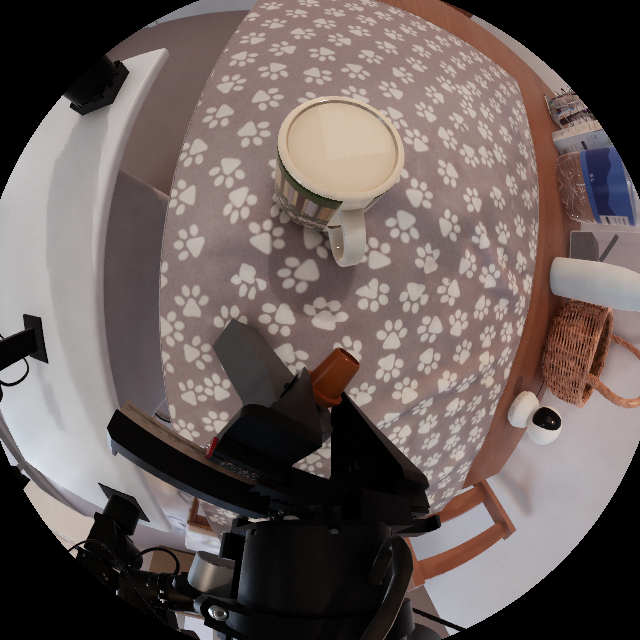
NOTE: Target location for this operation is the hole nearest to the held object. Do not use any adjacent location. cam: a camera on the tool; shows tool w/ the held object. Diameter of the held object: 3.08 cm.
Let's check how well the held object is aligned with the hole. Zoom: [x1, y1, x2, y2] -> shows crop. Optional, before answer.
[270, 320, 390, 440]
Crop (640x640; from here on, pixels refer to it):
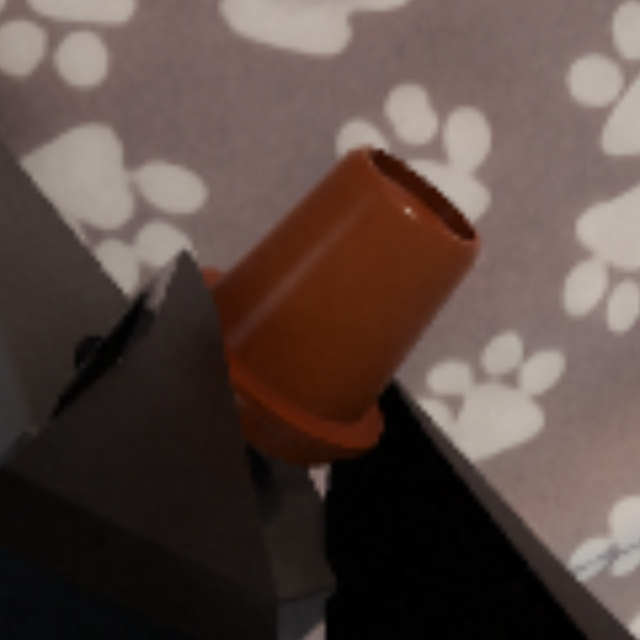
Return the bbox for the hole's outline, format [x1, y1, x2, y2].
[74, 335, 282, 528]
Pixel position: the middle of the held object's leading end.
(251, 391)
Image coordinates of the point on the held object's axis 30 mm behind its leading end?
(409, 210)
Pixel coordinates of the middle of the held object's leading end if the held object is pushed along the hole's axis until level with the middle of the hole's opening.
(206, 439)
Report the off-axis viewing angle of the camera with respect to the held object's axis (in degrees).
67°
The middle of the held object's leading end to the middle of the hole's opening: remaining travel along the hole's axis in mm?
8.5 mm
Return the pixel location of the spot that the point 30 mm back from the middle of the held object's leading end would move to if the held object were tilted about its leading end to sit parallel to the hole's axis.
(417, 211)
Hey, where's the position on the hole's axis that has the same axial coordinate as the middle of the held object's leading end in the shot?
(226, 381)
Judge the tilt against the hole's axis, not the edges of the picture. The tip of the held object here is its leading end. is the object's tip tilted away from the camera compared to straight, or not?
yes
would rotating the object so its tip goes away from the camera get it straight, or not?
no
